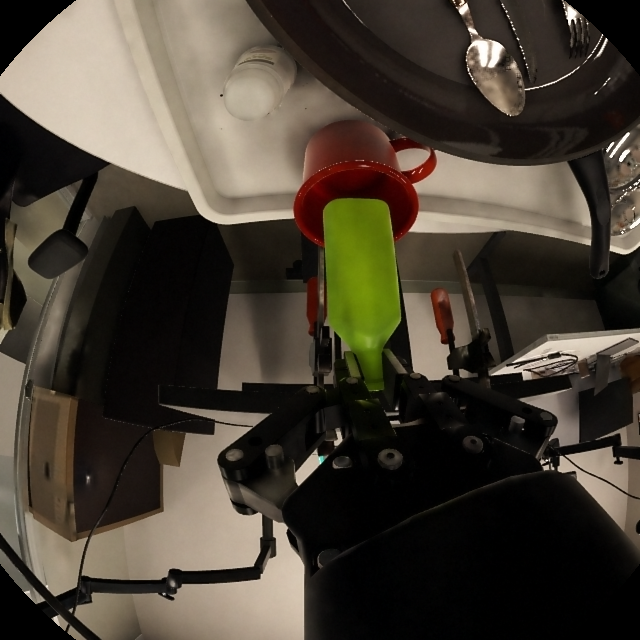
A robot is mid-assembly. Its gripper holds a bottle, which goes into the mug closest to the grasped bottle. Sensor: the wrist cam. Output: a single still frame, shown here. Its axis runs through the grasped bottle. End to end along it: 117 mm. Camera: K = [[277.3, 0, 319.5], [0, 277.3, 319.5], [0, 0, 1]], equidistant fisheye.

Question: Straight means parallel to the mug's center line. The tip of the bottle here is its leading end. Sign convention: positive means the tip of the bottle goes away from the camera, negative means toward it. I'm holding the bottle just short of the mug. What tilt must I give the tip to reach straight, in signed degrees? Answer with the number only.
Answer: 16.1
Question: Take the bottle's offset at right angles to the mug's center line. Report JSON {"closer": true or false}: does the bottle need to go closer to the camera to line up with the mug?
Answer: {"closer": false}
